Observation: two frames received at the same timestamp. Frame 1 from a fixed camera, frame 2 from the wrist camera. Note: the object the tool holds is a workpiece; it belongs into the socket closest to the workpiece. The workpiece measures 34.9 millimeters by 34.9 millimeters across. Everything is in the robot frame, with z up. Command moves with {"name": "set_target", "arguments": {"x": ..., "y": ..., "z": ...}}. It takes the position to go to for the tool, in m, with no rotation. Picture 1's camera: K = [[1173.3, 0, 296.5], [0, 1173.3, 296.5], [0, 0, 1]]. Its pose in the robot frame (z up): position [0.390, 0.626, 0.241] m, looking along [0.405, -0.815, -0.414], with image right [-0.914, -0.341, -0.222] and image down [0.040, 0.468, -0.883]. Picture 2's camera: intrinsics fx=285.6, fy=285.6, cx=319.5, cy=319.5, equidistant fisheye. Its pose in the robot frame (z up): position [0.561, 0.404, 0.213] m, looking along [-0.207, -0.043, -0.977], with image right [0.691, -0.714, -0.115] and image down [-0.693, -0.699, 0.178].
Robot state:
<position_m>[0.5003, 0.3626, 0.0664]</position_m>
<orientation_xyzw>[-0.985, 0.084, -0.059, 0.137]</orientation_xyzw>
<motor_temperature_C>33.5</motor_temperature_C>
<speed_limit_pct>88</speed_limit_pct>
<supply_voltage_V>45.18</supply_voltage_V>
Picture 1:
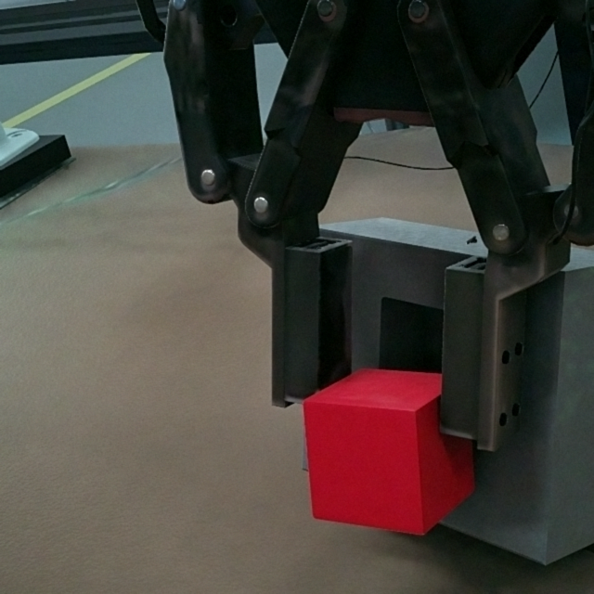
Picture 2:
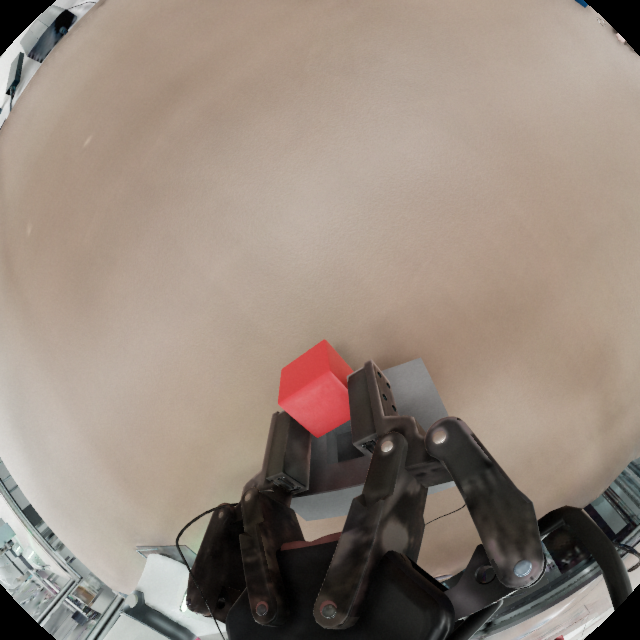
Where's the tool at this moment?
[0.5003, 0.3626, 0.0664]
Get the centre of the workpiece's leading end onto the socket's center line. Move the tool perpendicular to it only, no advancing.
{"name": "set_target", "arguments": {"x": 0.5043, "y": 0.3551, "z": 0.0808}}
